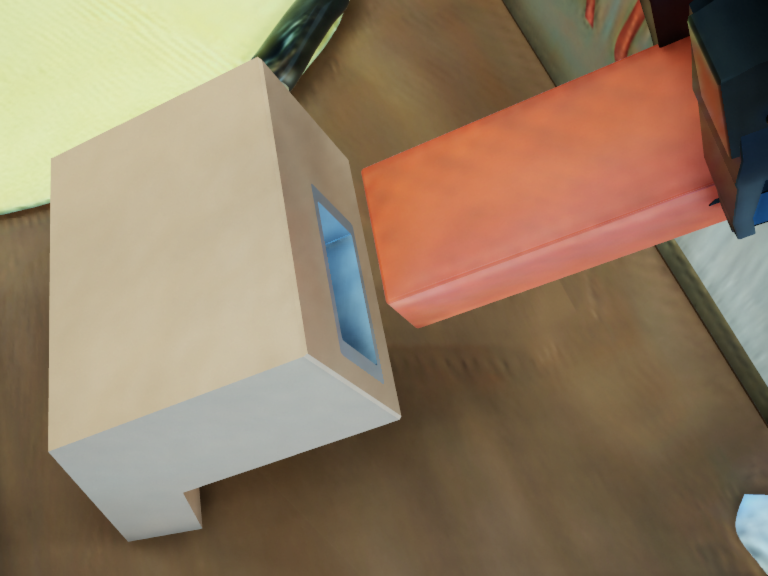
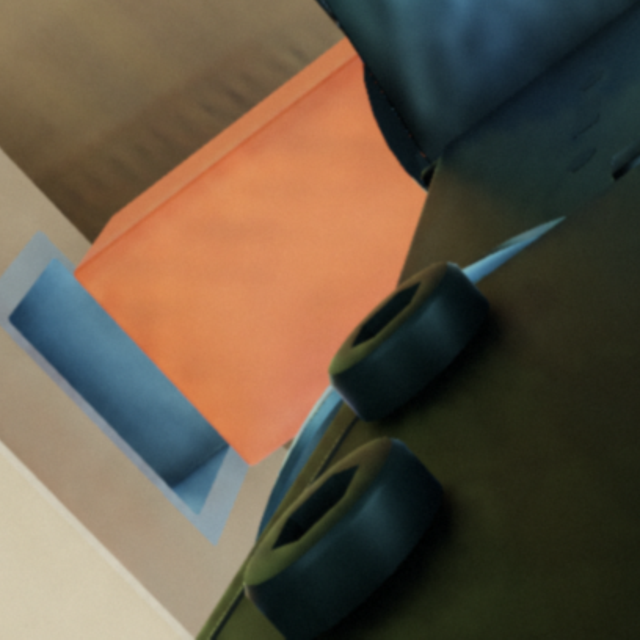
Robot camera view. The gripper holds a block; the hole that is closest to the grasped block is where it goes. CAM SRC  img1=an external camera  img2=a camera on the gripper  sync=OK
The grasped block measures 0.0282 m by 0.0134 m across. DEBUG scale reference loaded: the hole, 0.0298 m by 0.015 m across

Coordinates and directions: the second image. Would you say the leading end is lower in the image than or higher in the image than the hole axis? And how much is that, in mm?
0 mm

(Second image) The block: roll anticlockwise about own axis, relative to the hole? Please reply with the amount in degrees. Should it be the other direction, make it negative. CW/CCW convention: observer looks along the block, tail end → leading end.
+1

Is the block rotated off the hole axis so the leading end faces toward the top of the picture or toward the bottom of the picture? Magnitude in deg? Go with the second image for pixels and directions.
up, 1°

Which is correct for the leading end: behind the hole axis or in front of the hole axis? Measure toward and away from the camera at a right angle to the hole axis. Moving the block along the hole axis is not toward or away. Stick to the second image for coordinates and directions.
in front

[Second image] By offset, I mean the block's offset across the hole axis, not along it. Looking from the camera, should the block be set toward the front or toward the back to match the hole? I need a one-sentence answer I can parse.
It should be set toward the back.

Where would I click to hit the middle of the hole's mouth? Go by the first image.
[347, 282]

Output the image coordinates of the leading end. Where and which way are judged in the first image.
[387, 249]

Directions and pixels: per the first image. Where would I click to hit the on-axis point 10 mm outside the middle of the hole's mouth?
[395, 264]

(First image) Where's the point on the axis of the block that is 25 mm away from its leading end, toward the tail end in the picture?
[517, 198]

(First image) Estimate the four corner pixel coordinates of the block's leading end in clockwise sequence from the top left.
[359, 168], [389, 201], [416, 330], [385, 304]

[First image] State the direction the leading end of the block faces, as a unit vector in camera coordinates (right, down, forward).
[-0.89, 0.33, 0.30]

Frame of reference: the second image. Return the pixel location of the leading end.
[178, 341]

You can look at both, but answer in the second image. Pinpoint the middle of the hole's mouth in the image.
[124, 383]

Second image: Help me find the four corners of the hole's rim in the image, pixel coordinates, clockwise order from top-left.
[54, 256], [231, 441], [198, 517], [6, 319]

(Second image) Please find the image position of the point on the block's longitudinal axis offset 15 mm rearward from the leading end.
[283, 262]

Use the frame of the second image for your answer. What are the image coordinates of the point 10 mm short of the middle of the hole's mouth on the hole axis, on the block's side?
[190, 330]

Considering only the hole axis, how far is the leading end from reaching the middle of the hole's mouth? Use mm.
11 mm

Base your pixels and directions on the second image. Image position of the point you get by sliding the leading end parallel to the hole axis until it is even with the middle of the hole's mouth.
[106, 398]

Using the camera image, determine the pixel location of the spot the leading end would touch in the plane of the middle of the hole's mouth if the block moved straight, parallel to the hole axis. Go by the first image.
[336, 269]

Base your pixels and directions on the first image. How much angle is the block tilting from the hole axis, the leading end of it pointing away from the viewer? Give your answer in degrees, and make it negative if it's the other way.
+1
